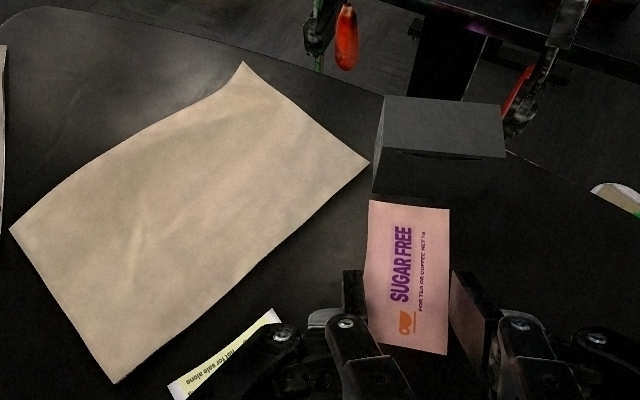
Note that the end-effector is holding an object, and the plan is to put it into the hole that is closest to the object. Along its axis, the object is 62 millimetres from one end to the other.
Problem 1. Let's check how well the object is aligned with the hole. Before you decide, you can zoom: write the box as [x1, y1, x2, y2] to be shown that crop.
[280, 100, 570, 390]
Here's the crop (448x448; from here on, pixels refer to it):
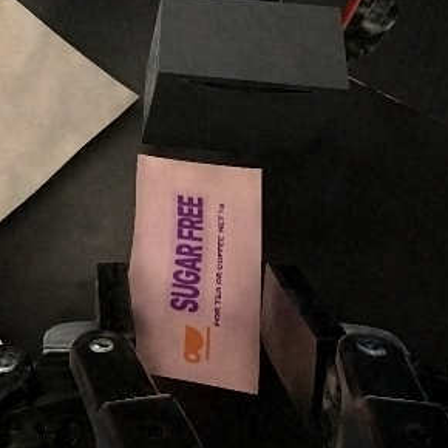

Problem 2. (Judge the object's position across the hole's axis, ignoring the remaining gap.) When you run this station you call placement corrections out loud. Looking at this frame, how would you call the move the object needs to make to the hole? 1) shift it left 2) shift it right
2

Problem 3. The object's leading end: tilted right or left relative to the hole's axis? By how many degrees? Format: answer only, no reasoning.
right, 2°

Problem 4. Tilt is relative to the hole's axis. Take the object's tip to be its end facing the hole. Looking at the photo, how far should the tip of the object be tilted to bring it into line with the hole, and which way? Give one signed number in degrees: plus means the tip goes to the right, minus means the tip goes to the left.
-2°

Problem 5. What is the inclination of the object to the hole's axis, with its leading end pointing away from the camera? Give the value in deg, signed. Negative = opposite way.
-1

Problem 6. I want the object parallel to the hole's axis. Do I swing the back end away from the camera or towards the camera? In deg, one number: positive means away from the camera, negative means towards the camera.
-1

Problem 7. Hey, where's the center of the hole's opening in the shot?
(248, 89)

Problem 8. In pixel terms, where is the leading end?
(199, 162)

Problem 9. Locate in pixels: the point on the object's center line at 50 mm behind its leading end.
(191, 336)

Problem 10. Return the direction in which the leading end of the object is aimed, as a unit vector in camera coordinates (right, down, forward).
[0.13, -0.88, 0.45]

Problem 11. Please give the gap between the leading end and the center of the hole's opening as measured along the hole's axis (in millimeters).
24.0 mm

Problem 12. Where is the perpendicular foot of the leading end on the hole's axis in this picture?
(250, 159)

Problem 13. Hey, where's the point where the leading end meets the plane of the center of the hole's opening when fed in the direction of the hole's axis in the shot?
(200, 92)
